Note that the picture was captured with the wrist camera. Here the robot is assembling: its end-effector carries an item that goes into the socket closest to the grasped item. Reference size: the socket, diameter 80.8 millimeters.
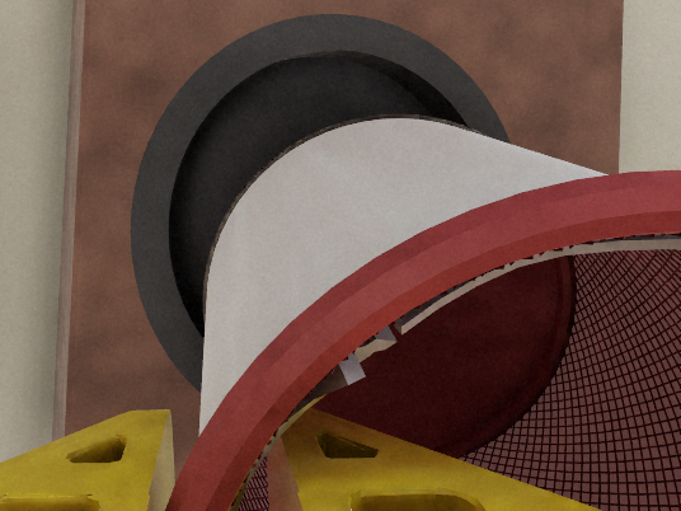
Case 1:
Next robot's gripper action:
Swing the item's rear end 13.5° toward the top of the picture and 11.2° to the far side, pivoting on its leading end. Shift the item 12.4 mm toward the top of the picture and 9.3 mm to the near side. Then slide it straight in.

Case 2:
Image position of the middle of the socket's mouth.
(340, 226)

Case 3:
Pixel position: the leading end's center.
(388, 297)

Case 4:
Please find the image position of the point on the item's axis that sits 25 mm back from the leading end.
(421, 345)

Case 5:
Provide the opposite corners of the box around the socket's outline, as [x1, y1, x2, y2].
[169, 51, 494, 404]

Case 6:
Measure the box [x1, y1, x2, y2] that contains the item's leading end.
[203, 114, 573, 468]

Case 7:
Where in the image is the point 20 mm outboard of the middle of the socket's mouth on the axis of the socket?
(382, 234)

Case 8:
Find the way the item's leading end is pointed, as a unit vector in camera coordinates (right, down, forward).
[0.01, -0.16, 0.99]

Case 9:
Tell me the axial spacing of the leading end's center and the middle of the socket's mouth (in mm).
12.2

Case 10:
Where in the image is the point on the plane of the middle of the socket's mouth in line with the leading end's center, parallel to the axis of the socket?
(362, 288)

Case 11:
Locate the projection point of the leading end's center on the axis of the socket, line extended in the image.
(365, 231)
